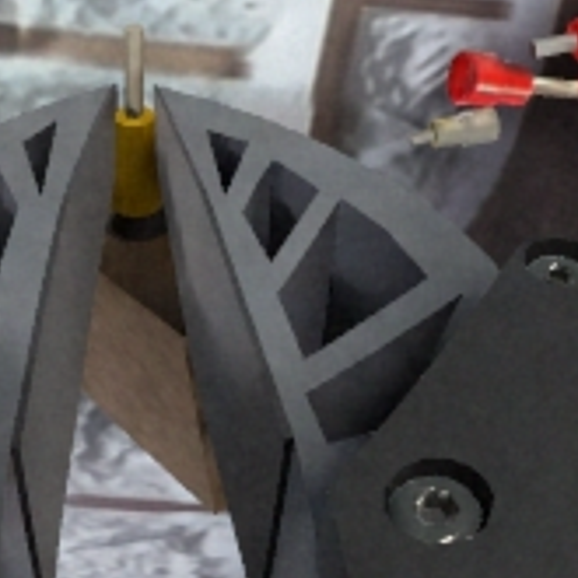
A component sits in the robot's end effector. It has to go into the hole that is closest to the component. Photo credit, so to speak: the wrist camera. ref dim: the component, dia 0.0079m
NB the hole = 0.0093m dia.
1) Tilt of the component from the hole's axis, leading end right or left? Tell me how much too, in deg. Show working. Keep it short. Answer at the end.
Leading end at (135, 201)
20 mm back along its center line: (133, 78)
If it were straight, that would be at (112, 75)
The difference has a component of 19.9 px right
At about 7.49 px/mm, that's 19.9 / 7.49 = 2.7 mm
Its back end leans asin(2.7 / 20) = 8° that way, so its leading end points left
=> Left, 8 degrees

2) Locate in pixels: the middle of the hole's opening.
(143, 219)

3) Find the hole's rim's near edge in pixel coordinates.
(146, 236)

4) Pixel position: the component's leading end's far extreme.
(133, 186)

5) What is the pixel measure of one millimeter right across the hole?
7.0

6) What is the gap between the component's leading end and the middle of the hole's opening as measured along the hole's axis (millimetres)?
2.9 mm

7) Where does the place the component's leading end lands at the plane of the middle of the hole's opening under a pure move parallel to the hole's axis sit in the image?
(139, 218)
